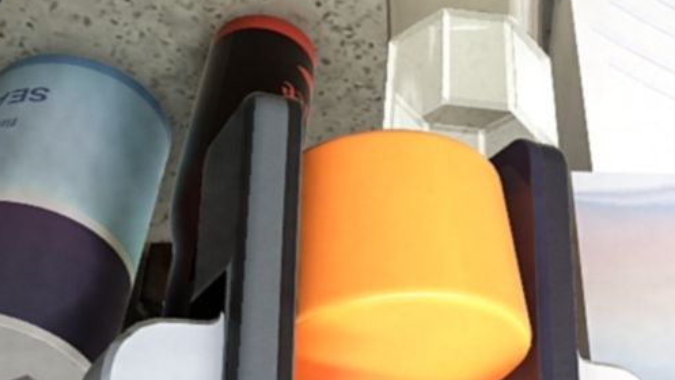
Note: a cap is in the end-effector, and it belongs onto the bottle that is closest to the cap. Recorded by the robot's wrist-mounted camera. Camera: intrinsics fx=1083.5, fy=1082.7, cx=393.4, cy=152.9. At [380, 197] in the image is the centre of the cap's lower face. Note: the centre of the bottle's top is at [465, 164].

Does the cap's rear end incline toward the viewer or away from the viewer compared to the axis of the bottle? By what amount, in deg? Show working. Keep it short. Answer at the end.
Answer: If it were straight, the cap would be seen about 47° from end-on
It's seen about 57° from end-on
Its rear end leans 57 - 47 = 10° away from the viewer, so its leading end points toward the viewer
Final answer: 10 degrees away

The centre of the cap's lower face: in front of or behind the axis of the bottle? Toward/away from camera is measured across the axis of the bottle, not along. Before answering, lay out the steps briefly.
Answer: Leading end at [380, 197], bottle at [465, 164]
Gap along the axis ≈ 11.4 mm
Pushed straight on, it lands at [385, 135]
Its miss has a component of 25.8 px toward the viewer
Scale that way ≈ 5.24 px/mm
Offset = 25.8 / 5.24 = 4.9 mm
Final answer: In front

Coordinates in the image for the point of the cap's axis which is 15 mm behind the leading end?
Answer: [391, 302]

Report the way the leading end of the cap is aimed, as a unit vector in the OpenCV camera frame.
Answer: [-0.09, -0.81, 0.58]

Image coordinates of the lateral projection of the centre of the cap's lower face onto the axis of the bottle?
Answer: [466, 226]
